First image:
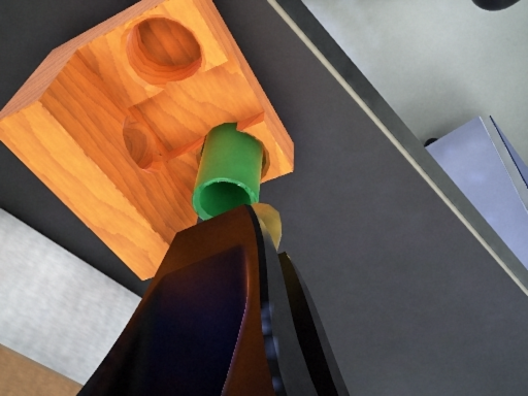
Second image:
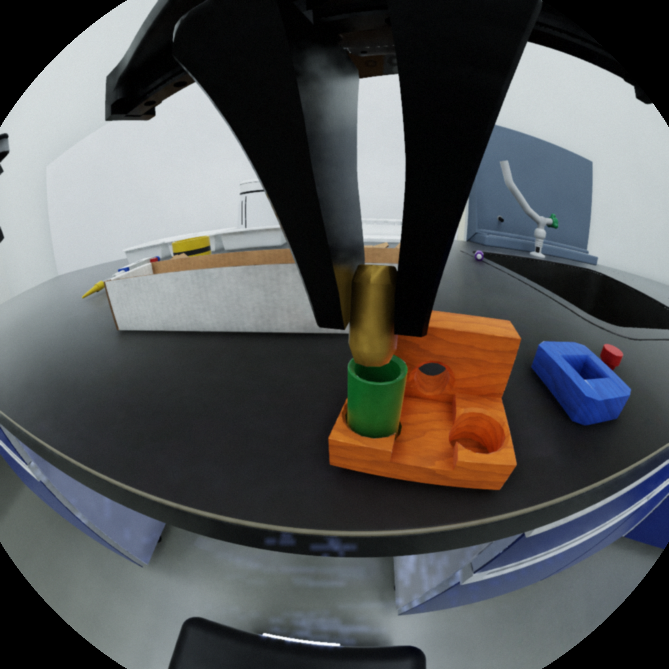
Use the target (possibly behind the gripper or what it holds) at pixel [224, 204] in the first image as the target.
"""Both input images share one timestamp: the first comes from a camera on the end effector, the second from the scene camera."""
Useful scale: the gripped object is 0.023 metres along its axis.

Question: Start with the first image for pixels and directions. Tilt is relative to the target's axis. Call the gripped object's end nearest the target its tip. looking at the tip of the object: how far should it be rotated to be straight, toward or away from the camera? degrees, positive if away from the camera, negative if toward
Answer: +8°
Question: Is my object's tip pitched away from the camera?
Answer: No.
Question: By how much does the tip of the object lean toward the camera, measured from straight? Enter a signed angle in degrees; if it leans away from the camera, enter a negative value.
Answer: 8°
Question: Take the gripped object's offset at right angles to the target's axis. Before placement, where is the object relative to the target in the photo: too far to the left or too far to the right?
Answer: It's too far to the right.
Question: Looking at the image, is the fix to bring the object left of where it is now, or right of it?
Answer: The fix is to bring it left.
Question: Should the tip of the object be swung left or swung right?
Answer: It should be swung left.
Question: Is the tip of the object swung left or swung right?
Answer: It's swung right.
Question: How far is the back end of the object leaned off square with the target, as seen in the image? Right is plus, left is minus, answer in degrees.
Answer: -10°
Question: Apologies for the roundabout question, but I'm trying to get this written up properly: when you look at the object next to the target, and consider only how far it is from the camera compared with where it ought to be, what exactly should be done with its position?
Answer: Move it farther from the camera
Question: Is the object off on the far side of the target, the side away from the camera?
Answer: No
